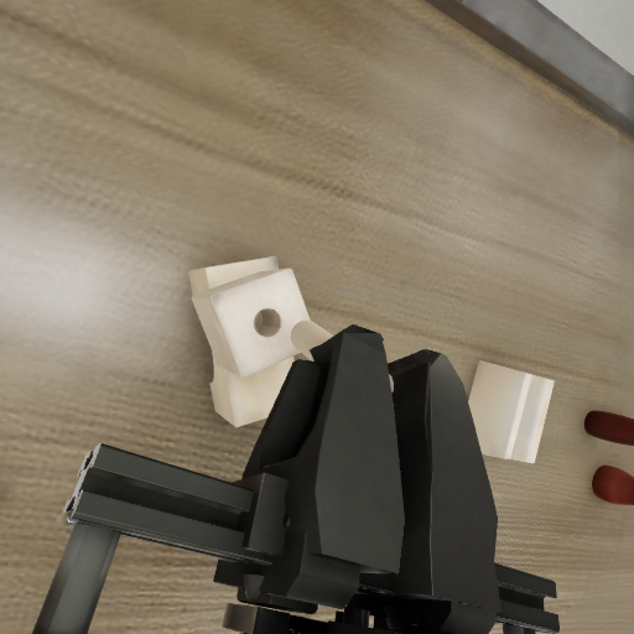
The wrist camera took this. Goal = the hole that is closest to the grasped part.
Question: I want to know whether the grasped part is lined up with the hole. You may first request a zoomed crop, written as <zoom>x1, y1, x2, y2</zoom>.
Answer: <zoom>220, 280, 350, 410</zoom>
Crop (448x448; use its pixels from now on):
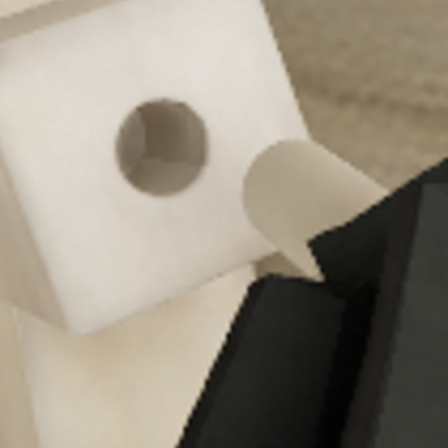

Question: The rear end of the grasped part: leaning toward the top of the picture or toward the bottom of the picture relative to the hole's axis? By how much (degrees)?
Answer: down, 11°

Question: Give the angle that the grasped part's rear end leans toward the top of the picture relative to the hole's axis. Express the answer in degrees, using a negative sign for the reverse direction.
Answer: -11

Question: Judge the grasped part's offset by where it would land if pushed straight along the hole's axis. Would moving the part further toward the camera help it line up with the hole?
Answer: Yes

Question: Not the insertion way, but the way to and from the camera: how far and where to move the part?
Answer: 4.5 mm closer to the camera

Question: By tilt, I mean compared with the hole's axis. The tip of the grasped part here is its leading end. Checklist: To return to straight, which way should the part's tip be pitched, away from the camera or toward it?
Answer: The tip should be pitched 4° toward the camera.

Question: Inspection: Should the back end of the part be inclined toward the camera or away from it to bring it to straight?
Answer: The back end should be inclined 4° away from the camera.

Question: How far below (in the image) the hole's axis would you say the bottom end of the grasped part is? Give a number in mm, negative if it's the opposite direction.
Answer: 1.8

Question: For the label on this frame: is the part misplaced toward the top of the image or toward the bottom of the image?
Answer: Bottom
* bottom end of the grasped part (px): (290, 188)
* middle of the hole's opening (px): (164, 148)
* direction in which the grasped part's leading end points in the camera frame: [-0.34, -0.22, 0.91]
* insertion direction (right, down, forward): [-0.45, -0.04, 0.89]
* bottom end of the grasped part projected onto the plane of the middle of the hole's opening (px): (204, 173)
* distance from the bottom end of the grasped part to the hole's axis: 4.9 mm
